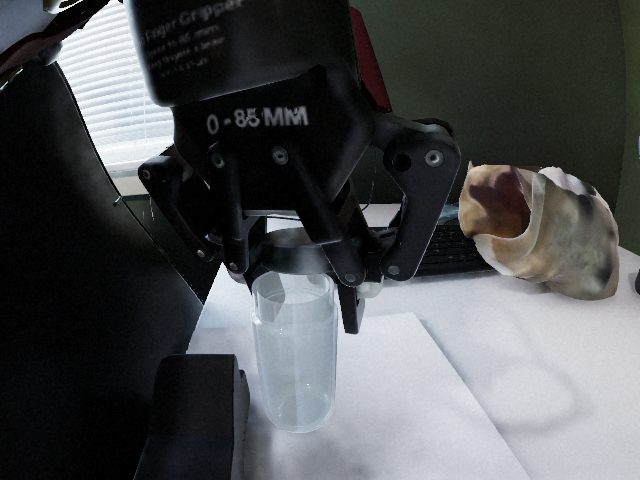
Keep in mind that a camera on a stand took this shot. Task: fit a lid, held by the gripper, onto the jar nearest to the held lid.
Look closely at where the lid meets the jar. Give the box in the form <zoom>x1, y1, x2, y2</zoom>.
<zoom>220, 190, 410, 380</zoom>
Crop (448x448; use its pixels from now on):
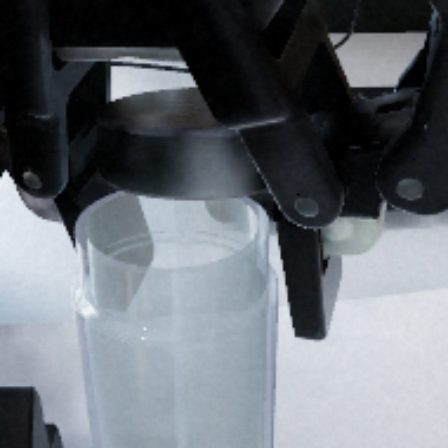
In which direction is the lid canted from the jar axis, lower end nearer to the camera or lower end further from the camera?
Nearer
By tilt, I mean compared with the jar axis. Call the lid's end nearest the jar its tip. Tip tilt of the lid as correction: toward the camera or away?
As correction, the tip should be tilted 8° away from the camera.
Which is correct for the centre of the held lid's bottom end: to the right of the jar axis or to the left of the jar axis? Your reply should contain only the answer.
Right
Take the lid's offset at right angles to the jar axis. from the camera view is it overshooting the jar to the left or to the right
to the right
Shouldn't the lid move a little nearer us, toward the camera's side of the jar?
Yes
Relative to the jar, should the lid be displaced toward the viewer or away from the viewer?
Toward the viewer
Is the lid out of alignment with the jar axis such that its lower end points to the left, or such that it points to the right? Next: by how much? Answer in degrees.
0°
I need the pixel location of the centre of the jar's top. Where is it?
(171, 222)
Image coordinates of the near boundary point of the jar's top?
(171, 274)
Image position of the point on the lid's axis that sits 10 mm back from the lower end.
(202, 121)
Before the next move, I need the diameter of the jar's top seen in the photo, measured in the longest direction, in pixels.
195
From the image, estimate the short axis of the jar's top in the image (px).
92
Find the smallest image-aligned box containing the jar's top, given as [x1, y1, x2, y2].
[73, 181, 268, 274]
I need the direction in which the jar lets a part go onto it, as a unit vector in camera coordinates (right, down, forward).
[0.00, 0.94, 0.34]
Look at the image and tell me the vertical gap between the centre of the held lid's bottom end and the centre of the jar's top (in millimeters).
4.5
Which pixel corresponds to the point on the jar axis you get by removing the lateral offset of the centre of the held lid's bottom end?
(171, 202)
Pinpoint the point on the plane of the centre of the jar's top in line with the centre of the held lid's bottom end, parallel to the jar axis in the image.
(204, 186)
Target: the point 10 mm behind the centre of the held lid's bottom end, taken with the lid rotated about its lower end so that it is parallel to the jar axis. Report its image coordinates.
(202, 123)
